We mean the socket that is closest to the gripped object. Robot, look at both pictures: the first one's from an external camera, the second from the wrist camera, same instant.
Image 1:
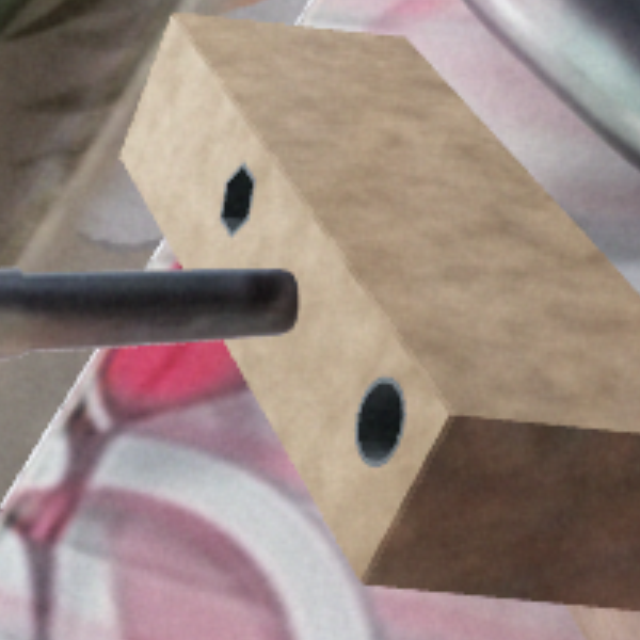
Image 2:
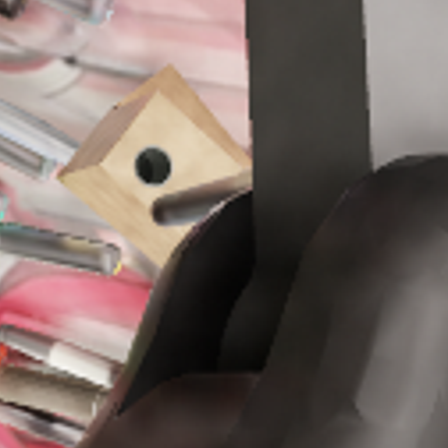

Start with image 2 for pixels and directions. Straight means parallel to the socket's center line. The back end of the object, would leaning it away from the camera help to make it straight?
No
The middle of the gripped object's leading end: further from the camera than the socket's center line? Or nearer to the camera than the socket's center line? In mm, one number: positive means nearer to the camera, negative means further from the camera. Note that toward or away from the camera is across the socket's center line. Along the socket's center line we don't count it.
5.4
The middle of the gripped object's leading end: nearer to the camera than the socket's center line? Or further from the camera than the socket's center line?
Nearer
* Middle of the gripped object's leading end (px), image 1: (296, 301)
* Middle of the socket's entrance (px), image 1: (379, 421)
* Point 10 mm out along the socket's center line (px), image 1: (281, 412)
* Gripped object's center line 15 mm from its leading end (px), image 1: (133, 308)
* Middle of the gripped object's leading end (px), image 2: (159, 212)
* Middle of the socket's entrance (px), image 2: (153, 166)
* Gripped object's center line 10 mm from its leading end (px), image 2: (193, 205)
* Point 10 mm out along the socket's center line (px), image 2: (171, 161)
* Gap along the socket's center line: 11.1 mm
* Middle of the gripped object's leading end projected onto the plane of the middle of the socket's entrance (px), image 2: (140, 216)
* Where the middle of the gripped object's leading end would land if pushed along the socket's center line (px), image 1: (406, 312)
